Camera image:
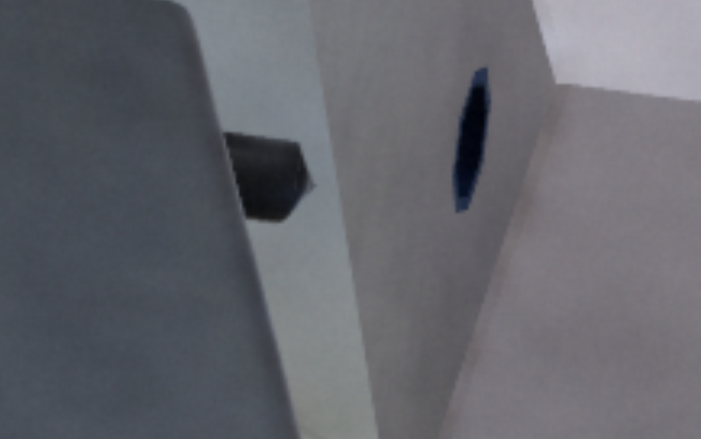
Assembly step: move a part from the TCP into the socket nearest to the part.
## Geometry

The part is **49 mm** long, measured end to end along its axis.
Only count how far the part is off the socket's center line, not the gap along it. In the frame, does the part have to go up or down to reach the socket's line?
It has to go up in the frame.
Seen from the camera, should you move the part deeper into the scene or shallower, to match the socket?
Shallower
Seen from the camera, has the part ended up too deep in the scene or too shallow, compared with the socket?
Too deep
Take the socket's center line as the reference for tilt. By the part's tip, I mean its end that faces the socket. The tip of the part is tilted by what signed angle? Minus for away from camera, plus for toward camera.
-7°
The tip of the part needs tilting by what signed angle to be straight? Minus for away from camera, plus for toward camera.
+7°
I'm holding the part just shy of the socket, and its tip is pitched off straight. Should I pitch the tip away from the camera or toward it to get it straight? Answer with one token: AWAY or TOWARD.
TOWARD
